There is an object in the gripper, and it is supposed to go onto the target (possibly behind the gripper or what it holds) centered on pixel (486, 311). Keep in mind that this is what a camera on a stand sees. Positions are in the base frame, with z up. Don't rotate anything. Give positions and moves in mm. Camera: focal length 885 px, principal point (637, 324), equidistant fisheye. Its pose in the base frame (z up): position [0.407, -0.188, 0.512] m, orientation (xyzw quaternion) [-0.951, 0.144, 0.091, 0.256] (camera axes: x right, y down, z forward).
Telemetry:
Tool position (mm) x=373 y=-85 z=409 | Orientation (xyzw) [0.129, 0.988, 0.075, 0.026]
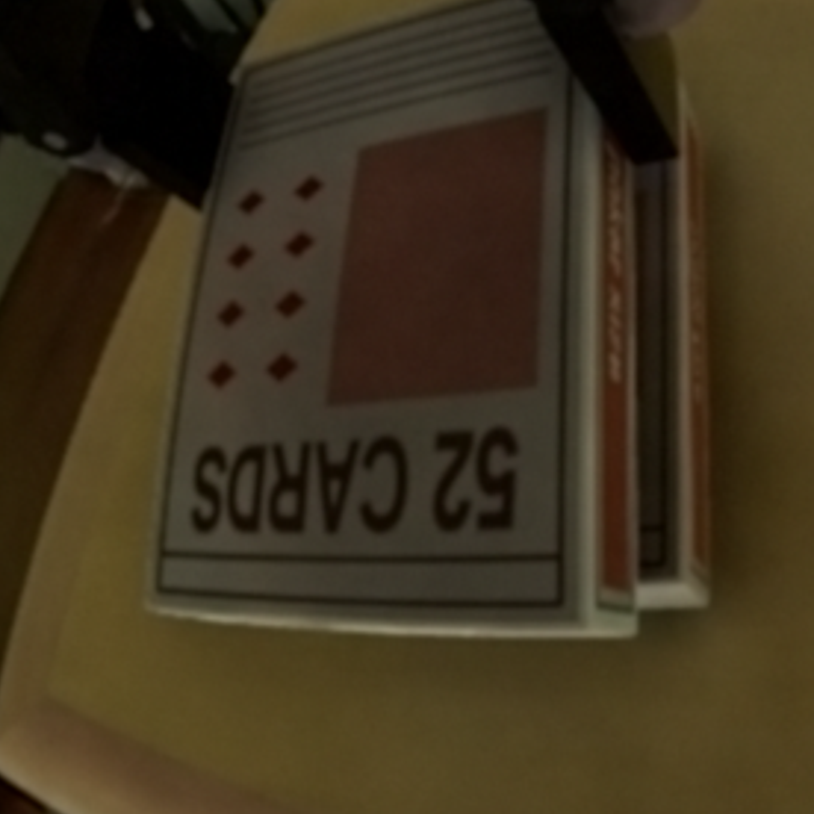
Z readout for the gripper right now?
409 mm
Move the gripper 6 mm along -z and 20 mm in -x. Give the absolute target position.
x=353 y=-85 z=403
